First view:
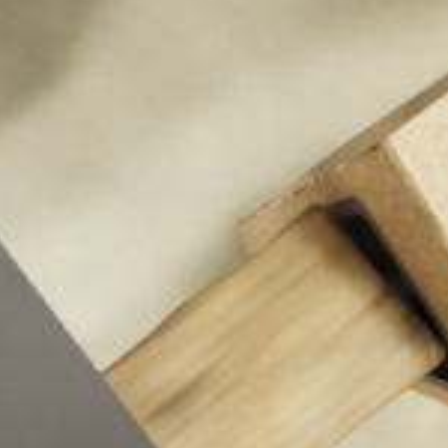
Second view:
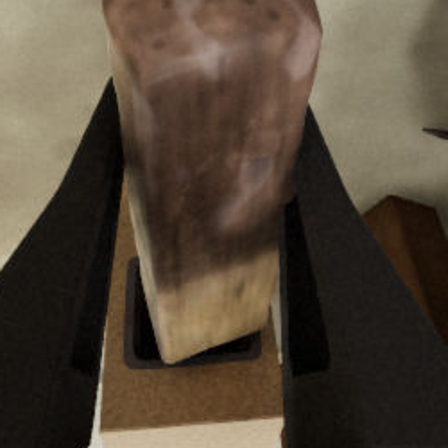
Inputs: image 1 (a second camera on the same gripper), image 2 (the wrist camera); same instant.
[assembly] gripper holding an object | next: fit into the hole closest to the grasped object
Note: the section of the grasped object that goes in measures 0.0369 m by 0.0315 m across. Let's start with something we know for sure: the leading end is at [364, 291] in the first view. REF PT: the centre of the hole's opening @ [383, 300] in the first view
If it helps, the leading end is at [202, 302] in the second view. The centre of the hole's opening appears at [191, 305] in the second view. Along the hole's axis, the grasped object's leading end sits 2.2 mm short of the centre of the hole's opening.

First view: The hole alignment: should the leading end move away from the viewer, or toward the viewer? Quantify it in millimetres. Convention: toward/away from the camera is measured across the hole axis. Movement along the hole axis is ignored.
Away, 1.3 mm

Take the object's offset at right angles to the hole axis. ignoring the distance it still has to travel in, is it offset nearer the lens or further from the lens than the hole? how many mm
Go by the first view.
nearer the lens, 1.3 mm

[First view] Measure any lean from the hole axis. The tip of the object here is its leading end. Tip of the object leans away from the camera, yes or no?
Yes

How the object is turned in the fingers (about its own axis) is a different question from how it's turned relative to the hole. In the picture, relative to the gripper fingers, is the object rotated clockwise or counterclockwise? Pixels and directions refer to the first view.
It's rotated counterclockwise.

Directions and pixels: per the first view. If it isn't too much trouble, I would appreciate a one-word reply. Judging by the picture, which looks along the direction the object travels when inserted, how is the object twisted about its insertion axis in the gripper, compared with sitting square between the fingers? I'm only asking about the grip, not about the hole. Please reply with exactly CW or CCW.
CCW

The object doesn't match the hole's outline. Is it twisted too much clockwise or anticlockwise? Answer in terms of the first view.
anticlockwise

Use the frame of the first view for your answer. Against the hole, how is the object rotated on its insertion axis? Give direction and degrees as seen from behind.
Anticlockwise 15.4°
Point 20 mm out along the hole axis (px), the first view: [303, 360]
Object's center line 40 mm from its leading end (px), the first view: [207, 417]
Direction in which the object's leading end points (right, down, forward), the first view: [0.78, -0.62, 0.05]
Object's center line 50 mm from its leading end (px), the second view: [203, 235]
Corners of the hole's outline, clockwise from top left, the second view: [135, 262], [242, 256], [253, 352], [132, 361]
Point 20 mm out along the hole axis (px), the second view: [192, 278]
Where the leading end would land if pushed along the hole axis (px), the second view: [202, 305]
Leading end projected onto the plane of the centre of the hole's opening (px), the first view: [373, 285]
